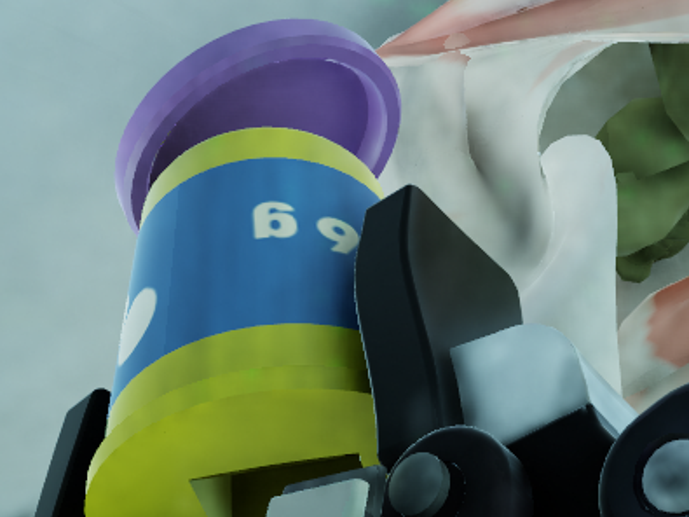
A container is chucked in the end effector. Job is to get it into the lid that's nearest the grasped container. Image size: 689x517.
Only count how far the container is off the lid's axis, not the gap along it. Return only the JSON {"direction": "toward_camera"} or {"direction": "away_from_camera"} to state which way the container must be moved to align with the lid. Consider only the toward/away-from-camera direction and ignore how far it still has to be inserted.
{"direction": "away_from_camera"}
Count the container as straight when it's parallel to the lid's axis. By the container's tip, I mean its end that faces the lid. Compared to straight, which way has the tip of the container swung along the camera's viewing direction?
Away from the camera
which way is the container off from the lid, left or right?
left
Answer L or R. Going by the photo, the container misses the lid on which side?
L
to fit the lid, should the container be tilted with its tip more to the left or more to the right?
left
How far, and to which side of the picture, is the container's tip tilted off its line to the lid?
18° to the right
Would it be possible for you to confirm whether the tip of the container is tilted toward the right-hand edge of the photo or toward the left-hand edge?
It is tilted toward the right-hand edge.
